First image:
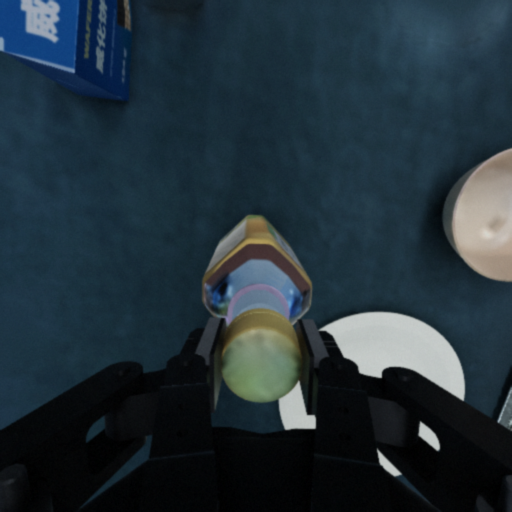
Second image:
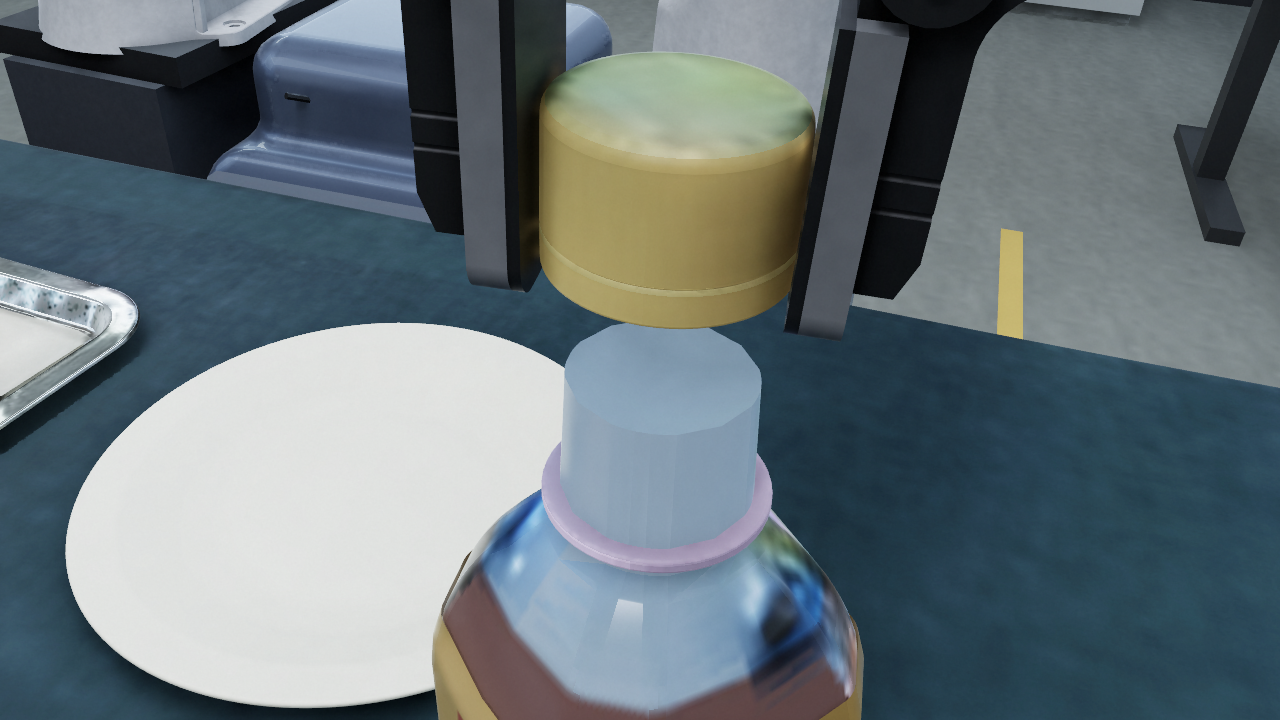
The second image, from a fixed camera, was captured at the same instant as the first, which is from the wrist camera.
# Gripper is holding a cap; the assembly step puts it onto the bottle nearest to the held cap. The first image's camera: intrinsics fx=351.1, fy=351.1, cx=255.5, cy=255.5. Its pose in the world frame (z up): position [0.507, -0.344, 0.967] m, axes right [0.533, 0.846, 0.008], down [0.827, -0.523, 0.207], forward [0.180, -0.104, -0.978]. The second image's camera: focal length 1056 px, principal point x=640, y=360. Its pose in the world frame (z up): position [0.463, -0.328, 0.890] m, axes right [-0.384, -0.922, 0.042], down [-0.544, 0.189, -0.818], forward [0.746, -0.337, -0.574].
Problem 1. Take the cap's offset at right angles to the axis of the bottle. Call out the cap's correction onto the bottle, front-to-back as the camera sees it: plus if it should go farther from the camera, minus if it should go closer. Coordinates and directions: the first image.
+2.1 mm
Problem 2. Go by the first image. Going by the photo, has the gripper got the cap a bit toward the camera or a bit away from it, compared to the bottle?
A bit toward the camera, 2.1 mm.
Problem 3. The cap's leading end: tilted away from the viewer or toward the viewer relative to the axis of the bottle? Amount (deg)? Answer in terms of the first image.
Away, 1°
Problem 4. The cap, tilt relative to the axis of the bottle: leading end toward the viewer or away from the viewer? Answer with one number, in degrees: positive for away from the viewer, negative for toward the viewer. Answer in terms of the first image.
+1
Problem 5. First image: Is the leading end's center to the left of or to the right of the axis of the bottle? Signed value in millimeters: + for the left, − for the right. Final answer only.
-0.2
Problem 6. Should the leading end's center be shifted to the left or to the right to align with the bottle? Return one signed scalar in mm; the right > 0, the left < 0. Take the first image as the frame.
-0.2
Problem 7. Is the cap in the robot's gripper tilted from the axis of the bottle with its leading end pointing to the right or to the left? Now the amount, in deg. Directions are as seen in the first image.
Right, 1°
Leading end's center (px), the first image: x=260, y=342
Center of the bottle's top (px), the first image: x=259, y=329
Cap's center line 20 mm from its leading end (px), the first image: x=261, y=365
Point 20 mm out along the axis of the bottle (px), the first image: x=260, y=348
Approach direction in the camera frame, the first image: [-0.01, -0.21, 0.98]
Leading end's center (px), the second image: x=668, y=258
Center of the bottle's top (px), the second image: x=663, y=372
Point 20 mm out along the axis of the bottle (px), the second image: x=671, y=244
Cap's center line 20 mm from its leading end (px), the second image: x=679, y=106
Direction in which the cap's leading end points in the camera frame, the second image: [-0.05, 0.81, 0.59]
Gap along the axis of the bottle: 19.2 mm
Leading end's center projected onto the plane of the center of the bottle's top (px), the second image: x=660, y=381
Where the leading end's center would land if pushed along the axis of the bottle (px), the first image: x=259, y=325
